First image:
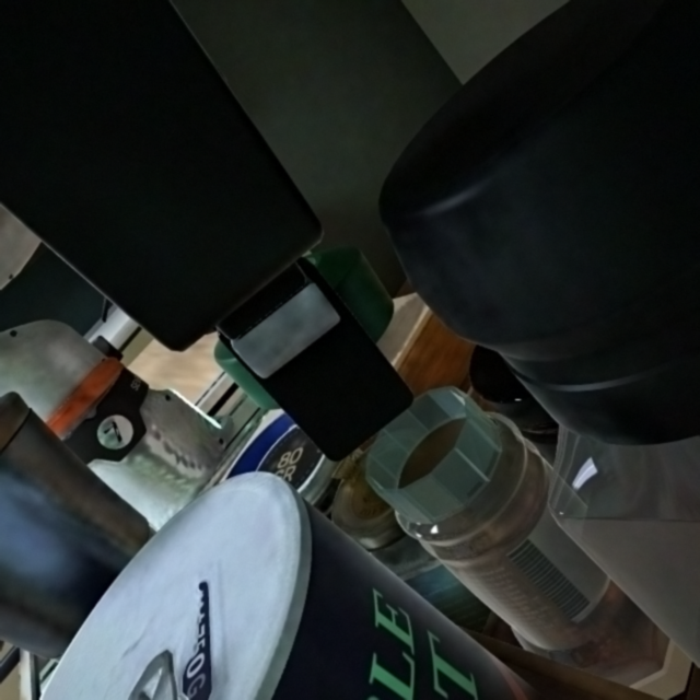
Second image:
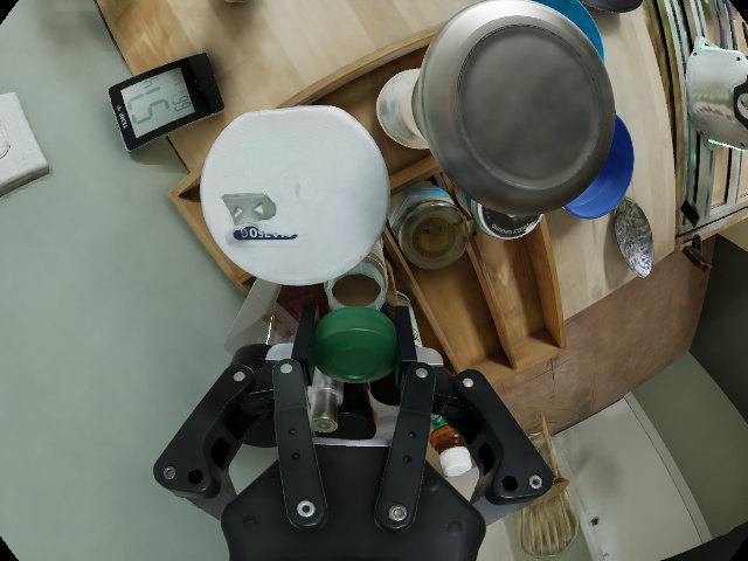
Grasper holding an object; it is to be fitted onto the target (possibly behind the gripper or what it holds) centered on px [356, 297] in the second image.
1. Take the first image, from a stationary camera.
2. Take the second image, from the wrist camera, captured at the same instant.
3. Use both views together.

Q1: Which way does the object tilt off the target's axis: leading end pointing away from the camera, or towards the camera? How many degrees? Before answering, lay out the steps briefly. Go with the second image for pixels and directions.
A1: If it were straight, the object would be seen about 40° from end-on
It's seen about 47° from end-on
Its back end leans 47 - 40 = 7° away from the camera, so its leading end points towards the camera
=> Towards, 7°
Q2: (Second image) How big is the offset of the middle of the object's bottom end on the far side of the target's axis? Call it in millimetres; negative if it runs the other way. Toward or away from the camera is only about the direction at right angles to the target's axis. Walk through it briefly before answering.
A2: The second image: leading end at (355, 335), target at (356, 297)
The first image: leading end at (323, 349), target at (415, 437)
Let g be the gap along the axis, d the offset away from the second image's camera, and s the offset to the right in the second image
s ≈ -0.6 mm
In the second image it looks 18.9 mm out along the axis: 0.55 g + 0.84 d = 18.9
In the first image it looks 29.4 mm out along the axis: 0.85 g - 0.03 d + 0.52 s = 29.4
Solving: g = 34.9 mm, d = -0.4 mm
=> -0.4
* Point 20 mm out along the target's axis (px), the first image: (364, 388)
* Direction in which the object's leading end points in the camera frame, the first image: [0.56, 0.74, 0.37]
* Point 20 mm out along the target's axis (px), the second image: (356, 317)
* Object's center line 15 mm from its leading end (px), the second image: (356, 359)
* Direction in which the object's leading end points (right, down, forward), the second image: [-0.05, -0.61, 0.79]
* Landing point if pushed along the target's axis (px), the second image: (355, 297)
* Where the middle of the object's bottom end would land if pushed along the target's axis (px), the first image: (415, 438)
